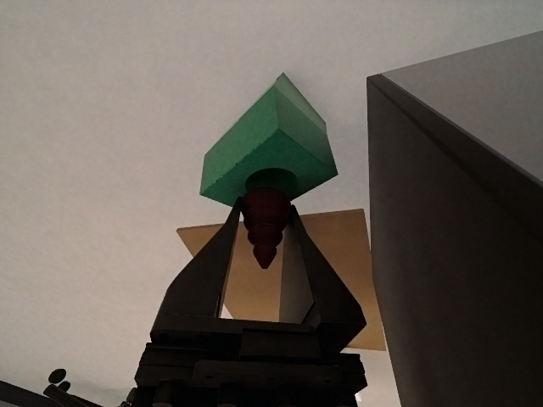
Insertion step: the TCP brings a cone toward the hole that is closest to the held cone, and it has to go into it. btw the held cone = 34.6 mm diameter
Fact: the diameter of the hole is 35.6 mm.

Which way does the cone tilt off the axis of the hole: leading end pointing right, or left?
Right
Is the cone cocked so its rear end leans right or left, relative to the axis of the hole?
Left
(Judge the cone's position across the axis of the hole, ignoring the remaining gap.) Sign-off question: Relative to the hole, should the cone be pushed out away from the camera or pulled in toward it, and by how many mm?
In toward the camera, 11 mm
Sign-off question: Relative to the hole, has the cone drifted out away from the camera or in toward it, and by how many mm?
Out away from the camera, 11 mm
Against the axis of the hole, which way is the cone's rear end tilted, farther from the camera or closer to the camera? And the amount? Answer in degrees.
13° closer
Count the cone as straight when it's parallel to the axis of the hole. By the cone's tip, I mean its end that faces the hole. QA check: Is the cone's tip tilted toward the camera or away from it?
The tip is tilted 13° away from the camera.
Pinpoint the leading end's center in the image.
(265, 200)
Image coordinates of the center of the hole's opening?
(271, 185)
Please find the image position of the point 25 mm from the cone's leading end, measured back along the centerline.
(265, 228)
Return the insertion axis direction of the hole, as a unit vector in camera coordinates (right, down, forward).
[-0.07, -0.85, 0.52]
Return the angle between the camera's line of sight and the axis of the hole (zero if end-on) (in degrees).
54
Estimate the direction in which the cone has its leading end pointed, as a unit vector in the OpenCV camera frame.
[-0.01, -0.72, 0.70]
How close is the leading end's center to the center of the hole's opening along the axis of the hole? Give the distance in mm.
4 mm
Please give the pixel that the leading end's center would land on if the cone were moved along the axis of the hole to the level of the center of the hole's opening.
(265, 195)
